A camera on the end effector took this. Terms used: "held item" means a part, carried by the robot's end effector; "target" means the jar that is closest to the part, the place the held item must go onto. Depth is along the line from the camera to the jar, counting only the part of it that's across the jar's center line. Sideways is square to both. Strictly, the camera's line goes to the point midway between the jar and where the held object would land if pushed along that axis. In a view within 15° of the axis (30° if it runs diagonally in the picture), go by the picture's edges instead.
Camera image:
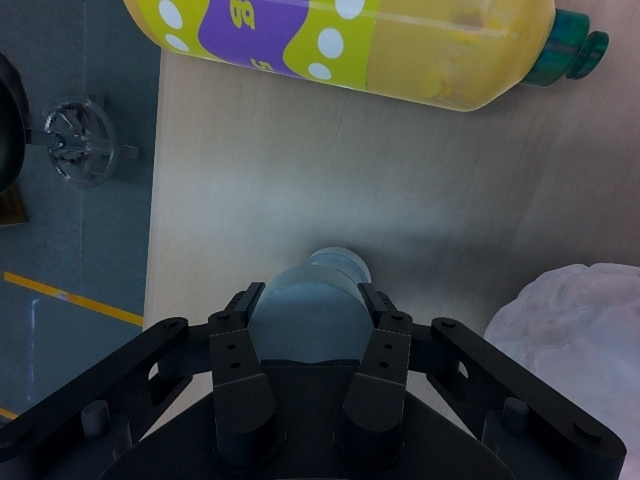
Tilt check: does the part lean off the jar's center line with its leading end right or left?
left

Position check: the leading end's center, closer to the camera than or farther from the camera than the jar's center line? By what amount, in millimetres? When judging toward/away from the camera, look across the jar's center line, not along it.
closer, 5.0 mm

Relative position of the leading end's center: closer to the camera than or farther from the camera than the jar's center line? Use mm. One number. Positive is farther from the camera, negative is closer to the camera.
-5.0
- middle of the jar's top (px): (325, 301)
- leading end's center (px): (311, 316)
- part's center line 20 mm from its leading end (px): (311, 339)
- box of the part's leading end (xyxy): [256, 264, 365, 364]
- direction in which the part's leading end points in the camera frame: [-0.02, -0.21, 0.98]
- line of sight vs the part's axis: 27.7°
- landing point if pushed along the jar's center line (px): (324, 292)
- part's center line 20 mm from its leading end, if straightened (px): (299, 337)
